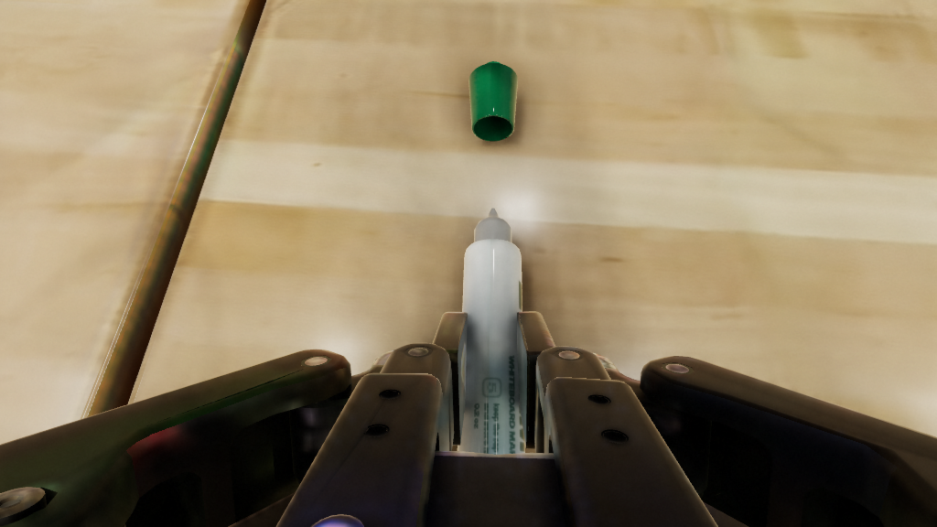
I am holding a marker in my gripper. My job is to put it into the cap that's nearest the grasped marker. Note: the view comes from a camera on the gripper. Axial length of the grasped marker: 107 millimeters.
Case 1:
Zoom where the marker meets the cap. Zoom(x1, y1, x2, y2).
zoom(330, 40, 630, 340)
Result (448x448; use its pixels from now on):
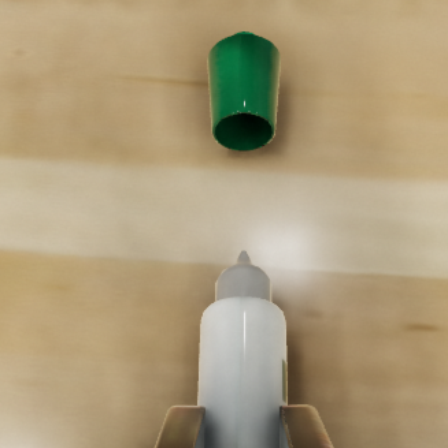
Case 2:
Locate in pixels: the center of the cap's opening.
[243, 132]
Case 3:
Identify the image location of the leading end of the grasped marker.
[243, 251]
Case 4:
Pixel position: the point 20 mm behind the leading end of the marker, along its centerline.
[243, 335]
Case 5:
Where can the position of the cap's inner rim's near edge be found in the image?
[243, 113]
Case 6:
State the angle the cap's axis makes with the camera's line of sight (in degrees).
52°
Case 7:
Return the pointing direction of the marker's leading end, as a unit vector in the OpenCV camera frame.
[0.03, -0.91, 0.42]
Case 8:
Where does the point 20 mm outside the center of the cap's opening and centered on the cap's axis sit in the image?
[242, 204]
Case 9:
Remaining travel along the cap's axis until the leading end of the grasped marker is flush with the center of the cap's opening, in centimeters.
3.33 cm
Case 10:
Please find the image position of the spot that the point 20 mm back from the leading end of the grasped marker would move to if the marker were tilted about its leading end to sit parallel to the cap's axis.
[243, 336]
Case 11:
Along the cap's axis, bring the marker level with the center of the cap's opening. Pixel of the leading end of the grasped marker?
[244, 126]
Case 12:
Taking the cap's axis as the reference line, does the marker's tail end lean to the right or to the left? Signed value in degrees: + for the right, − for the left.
0
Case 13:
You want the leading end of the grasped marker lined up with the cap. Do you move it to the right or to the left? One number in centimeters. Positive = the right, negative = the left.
-0.03
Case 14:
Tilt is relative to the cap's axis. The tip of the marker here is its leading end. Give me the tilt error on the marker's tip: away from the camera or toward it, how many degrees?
Away from the camera, 3°
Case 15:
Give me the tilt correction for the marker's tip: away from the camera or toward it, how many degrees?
Toward the camera, 3°
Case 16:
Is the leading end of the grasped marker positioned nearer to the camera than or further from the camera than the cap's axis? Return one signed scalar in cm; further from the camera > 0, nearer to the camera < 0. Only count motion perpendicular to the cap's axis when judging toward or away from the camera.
-0.20
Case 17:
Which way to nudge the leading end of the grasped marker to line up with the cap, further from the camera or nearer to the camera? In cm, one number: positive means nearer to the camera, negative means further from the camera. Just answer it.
-0.20
